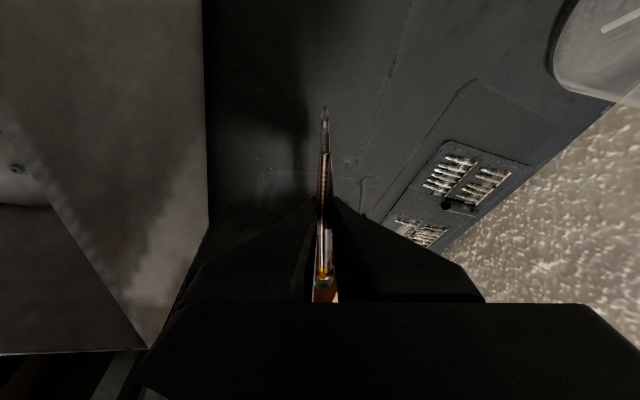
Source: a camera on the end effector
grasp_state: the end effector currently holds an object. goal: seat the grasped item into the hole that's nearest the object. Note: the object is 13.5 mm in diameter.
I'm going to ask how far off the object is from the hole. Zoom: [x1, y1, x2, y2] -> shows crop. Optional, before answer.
[280, 220, 380, 320]
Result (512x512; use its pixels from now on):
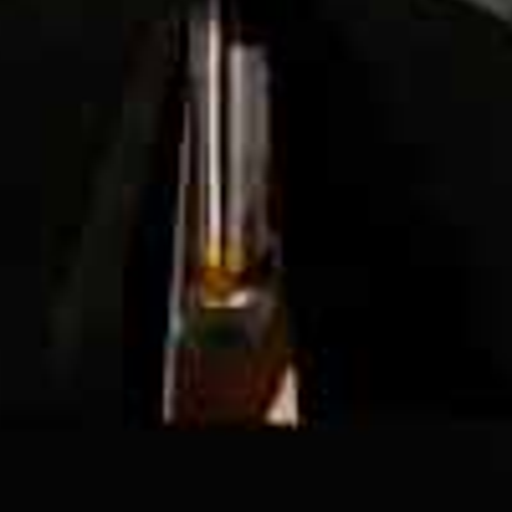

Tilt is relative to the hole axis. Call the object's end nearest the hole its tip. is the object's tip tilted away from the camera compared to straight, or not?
no

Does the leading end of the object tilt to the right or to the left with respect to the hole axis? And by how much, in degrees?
left, 1 degree
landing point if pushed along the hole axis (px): [229, 287]
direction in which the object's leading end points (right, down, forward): [0.01, 0.83, 0.55]
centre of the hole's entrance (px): [218, 298]
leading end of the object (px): [228, 269]
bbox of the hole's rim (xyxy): [167, 251, 270, 349]
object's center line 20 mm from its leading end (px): [229, 172]
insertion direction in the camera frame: [0.03, 0.77, 0.64]

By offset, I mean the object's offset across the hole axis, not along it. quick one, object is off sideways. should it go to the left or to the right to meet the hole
to the left

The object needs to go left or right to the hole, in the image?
Left
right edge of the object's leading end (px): [277, 268]

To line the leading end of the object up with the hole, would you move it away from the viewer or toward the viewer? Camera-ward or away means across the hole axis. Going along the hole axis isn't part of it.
toward
